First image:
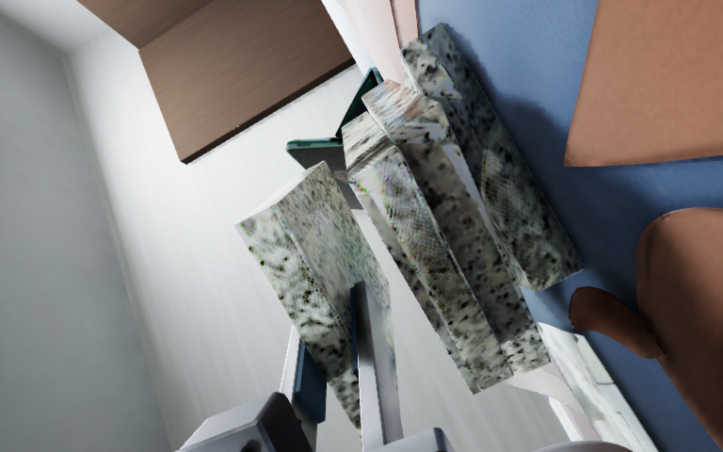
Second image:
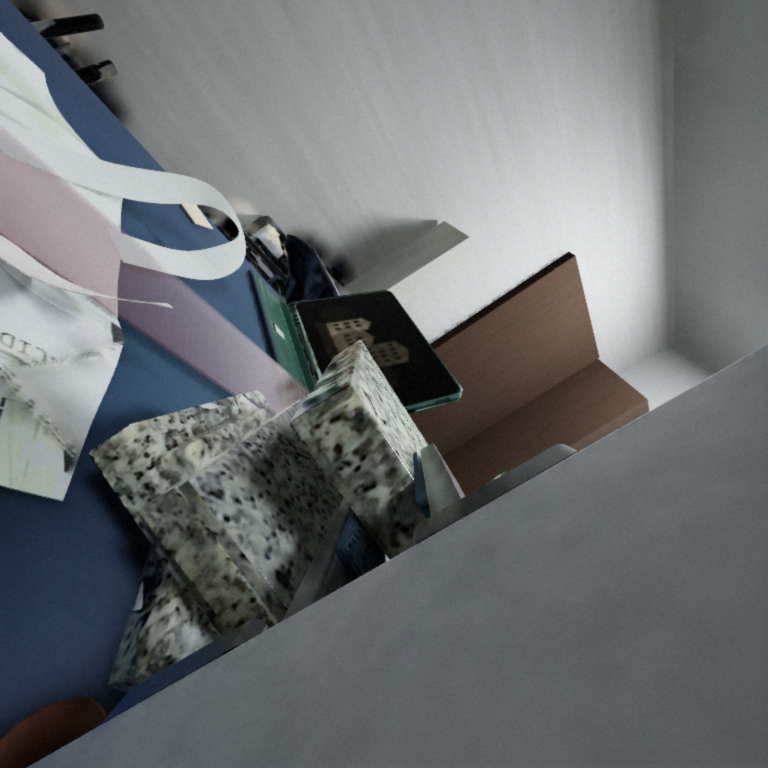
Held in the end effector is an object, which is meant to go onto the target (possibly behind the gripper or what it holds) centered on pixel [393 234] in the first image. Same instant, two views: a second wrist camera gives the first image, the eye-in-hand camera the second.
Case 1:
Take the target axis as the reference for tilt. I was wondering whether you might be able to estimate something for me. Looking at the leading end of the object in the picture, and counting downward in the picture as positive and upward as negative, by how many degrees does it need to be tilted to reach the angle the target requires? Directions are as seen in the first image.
-3.1°
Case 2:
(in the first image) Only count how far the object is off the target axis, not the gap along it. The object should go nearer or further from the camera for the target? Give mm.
Nearer, 9.5 mm.
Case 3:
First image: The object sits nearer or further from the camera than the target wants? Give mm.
Further, 9.5 mm.
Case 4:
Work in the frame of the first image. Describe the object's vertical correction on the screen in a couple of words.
Move it up
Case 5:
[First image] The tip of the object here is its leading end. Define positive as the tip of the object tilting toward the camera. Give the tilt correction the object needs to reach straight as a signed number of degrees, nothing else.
-2.1
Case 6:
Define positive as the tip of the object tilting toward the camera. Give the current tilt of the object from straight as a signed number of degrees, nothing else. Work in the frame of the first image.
2.1
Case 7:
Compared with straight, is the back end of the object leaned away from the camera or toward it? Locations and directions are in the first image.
Away from the camera
